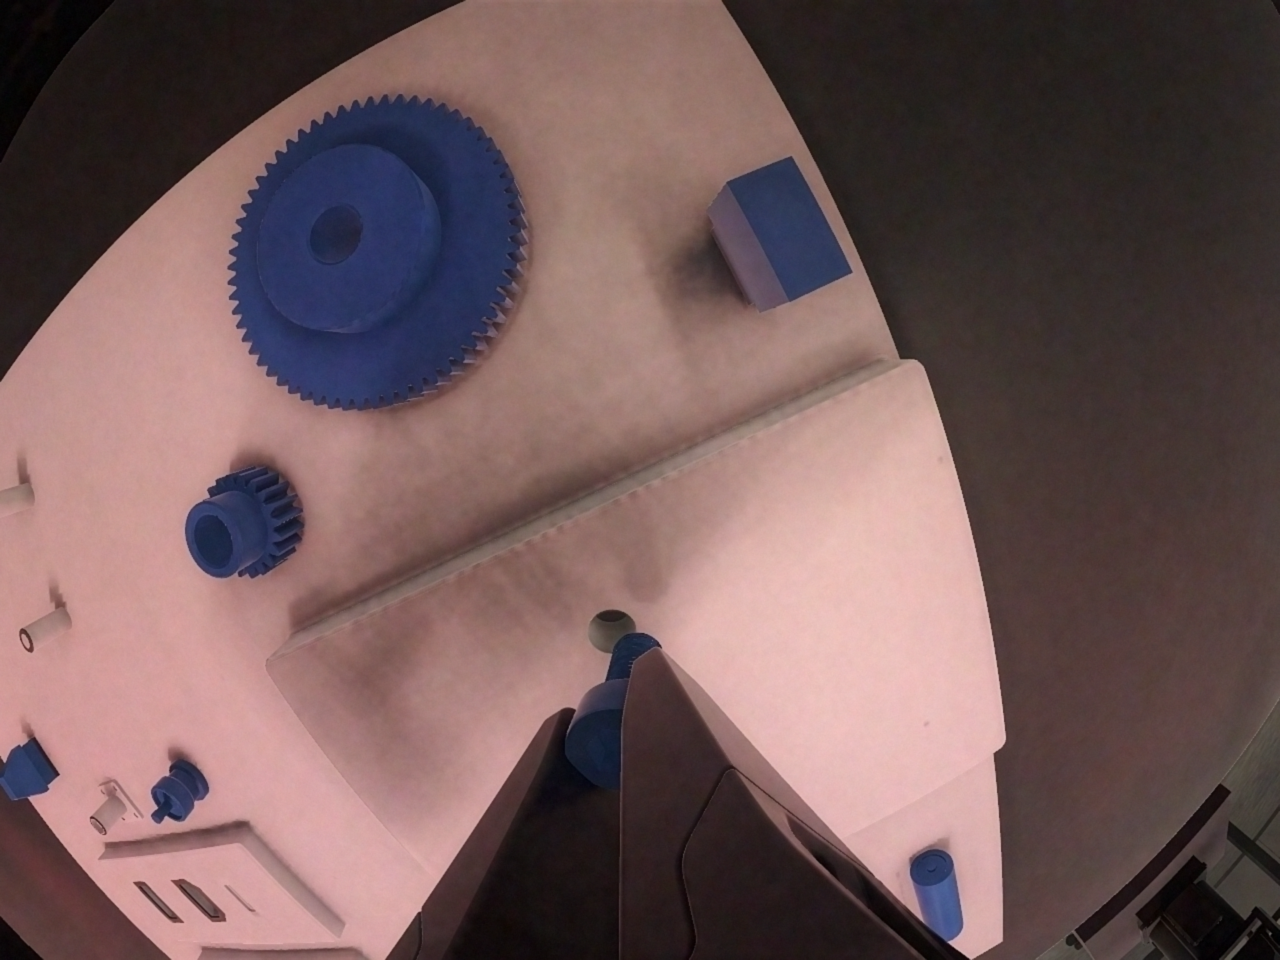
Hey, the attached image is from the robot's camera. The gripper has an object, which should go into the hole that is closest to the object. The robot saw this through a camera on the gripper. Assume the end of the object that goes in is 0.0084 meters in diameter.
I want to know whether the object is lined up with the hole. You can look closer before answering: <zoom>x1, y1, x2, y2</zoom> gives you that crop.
<zoom>560, 570, 710, 720</zoom>
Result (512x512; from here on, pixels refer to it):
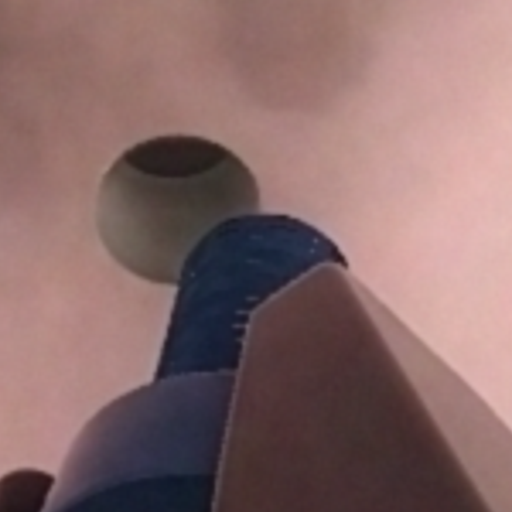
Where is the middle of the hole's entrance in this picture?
(178,212)
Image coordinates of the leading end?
(267,285)
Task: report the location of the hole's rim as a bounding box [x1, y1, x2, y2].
[95, 137, 260, 284]
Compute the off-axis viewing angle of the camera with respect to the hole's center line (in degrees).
26
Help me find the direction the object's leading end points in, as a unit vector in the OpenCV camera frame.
[0.08, -0.15, 0.99]
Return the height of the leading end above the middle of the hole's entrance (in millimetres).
12
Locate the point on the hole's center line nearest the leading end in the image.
(182,317)
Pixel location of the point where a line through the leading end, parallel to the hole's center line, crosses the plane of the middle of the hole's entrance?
(254,183)
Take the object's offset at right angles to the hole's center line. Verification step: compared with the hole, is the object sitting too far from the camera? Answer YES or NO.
NO
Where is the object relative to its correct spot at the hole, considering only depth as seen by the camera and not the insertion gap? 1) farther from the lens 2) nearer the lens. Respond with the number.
2
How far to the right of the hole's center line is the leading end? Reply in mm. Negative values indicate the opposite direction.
4
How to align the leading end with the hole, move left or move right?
left
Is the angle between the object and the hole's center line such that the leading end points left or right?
right
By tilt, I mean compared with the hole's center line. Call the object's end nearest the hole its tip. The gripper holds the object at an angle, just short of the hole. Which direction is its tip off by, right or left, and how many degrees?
Right, 8 degrees
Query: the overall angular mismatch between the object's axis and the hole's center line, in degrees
9
